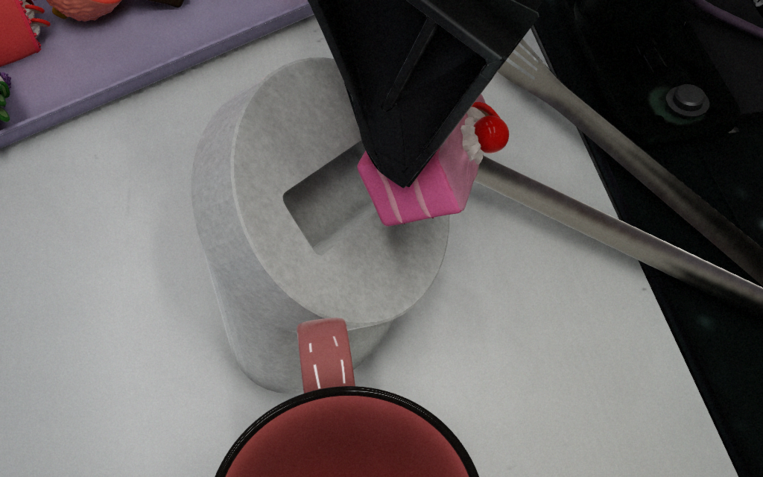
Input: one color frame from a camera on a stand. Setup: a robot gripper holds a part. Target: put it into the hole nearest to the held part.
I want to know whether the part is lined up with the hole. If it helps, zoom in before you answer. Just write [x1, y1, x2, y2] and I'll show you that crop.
[140, 0, 590, 450]
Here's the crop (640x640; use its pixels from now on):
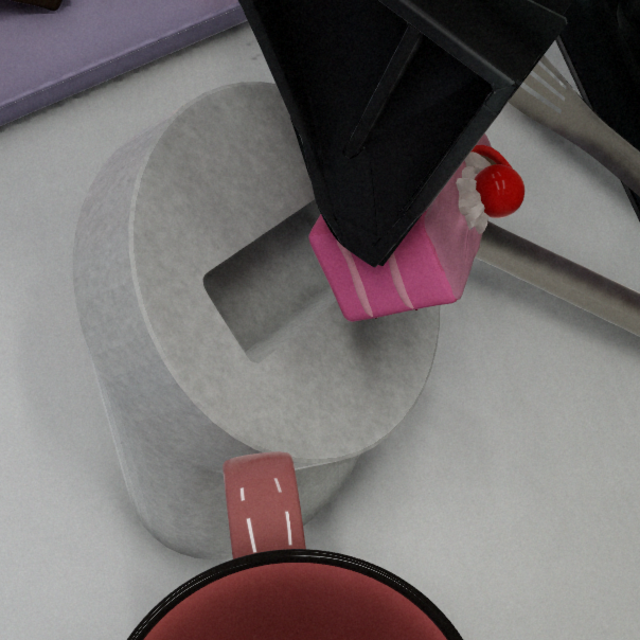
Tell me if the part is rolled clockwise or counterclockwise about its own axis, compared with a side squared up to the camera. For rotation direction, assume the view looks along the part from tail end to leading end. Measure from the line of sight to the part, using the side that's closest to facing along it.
Counterclockwise
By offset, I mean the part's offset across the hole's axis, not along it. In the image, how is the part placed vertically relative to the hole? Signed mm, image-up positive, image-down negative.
+7.3 mm
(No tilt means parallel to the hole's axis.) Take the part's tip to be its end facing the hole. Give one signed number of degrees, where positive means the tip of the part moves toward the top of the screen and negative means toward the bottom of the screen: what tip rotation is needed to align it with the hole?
-8
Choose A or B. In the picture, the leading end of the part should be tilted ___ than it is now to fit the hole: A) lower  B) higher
A
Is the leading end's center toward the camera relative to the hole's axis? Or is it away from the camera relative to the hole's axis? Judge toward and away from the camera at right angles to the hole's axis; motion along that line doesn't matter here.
Toward
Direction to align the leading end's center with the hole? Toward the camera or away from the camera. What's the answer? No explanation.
Away
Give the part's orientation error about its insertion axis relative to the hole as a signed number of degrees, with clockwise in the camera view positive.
-10°
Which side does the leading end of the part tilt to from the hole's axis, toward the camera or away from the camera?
Toward
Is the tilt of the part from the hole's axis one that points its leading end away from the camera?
No
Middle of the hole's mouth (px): [300, 268]
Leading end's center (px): [357, 217]
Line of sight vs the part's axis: 66 degrees
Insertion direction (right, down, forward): [-0.64, 0.20, 0.74]
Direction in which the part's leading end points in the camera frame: [-0.88, 0.18, 0.44]
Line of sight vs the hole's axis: 41 degrees
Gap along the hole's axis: 36.5 mm
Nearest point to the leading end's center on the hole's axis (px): [379, 236]
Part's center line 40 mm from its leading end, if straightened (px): [458, 175]
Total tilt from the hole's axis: 22 degrees
